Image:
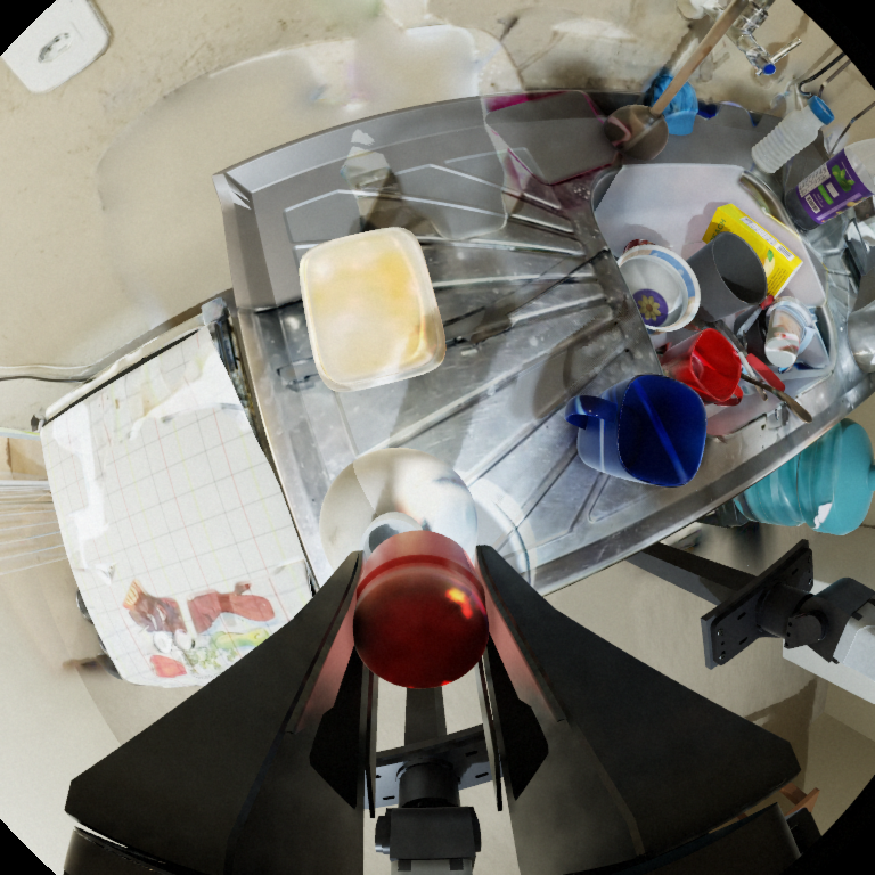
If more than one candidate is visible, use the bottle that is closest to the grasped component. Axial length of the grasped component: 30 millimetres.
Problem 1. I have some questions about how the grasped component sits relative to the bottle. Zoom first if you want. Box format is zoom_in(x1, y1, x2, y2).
zoom_in(300, 470, 520, 690)
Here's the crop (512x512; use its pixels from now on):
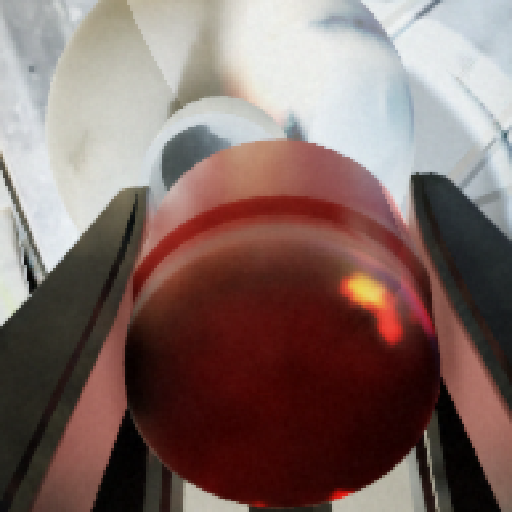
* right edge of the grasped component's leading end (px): [408, 256]
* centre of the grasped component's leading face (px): [279, 259]
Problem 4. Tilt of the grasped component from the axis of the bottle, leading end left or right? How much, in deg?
0 degrees
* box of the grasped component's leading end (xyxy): [149, 135, 408, 372]
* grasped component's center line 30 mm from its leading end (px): [283, 394]
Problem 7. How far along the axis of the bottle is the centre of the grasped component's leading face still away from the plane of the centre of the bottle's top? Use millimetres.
Unclear from nearly end-on: about 23 to 38 mm. A side view would settle it.
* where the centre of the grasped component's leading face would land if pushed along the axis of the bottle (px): [278, 185]
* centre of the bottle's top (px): [215, 188]
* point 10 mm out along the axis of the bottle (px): [211, 206]
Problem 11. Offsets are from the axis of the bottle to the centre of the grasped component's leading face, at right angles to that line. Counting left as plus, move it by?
9.0 mm
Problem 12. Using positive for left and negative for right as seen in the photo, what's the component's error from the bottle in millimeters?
-9.0 mm
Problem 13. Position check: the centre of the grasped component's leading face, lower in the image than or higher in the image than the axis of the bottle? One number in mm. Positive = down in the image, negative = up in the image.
-0.5
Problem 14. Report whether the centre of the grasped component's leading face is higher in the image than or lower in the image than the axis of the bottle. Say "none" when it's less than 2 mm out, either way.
none
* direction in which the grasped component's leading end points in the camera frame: [-0.05, -0.01, 1.00]
